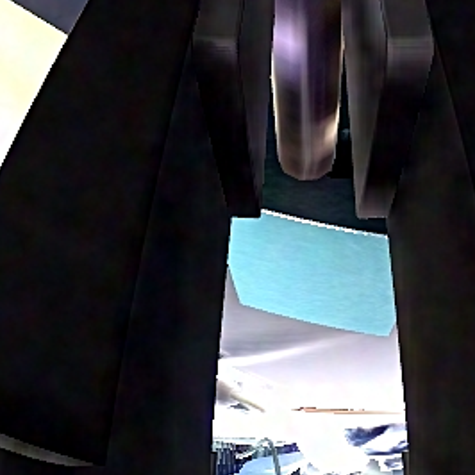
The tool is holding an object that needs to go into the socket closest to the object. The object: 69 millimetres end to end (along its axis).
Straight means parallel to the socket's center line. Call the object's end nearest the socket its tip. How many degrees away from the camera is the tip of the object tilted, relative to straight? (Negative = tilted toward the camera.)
-2°
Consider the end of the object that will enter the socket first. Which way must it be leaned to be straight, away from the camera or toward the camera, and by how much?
Away from the camera, 2°
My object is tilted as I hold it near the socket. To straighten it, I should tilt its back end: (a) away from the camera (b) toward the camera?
b
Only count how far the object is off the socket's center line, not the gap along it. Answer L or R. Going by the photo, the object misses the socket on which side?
L
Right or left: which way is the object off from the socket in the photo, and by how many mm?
Left, 6.5 mm
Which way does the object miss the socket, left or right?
left
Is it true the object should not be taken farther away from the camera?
No
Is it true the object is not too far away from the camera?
Yes
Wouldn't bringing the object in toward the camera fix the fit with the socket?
No
